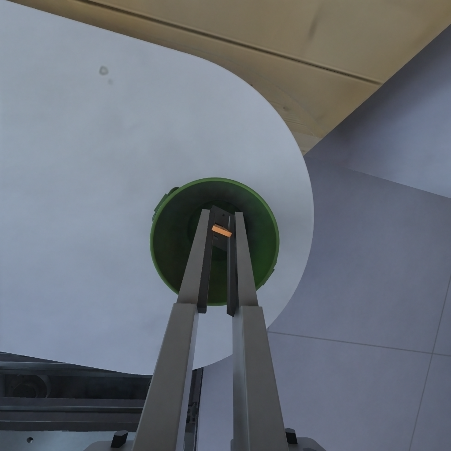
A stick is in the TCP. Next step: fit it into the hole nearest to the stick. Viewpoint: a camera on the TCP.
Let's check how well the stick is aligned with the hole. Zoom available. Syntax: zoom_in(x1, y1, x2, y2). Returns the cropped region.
zoom_in(170, 180, 270, 280)
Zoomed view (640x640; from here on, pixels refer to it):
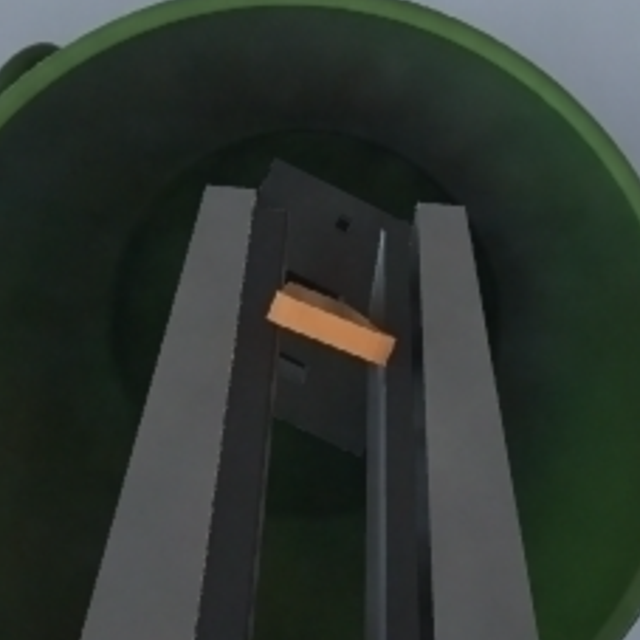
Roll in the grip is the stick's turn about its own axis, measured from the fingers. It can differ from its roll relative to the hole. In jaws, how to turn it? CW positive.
-18°
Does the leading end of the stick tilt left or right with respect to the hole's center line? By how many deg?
1° left
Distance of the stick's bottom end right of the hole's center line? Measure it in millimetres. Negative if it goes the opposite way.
0.8
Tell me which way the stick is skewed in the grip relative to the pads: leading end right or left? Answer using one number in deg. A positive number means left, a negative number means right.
0
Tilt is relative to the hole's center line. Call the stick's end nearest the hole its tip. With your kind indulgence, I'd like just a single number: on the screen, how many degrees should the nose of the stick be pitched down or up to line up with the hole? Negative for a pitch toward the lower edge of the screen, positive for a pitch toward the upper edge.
+2°
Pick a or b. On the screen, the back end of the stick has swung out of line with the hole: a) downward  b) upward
b
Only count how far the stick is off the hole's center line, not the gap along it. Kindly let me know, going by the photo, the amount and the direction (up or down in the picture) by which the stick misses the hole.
Down, 0.8 mm
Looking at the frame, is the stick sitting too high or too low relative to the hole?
Too low
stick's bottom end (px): [315, 299]
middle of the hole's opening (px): [310, 292]
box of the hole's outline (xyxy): [274, 268, 345, 317]
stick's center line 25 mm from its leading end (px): [318, 304]
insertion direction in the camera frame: [-0.04, -0.05, 1.00]
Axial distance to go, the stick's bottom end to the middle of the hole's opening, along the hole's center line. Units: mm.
Hard to tell when looking along the axis: probably 0 to 10 mm. A look from the side would help.
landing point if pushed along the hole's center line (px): [315, 298]
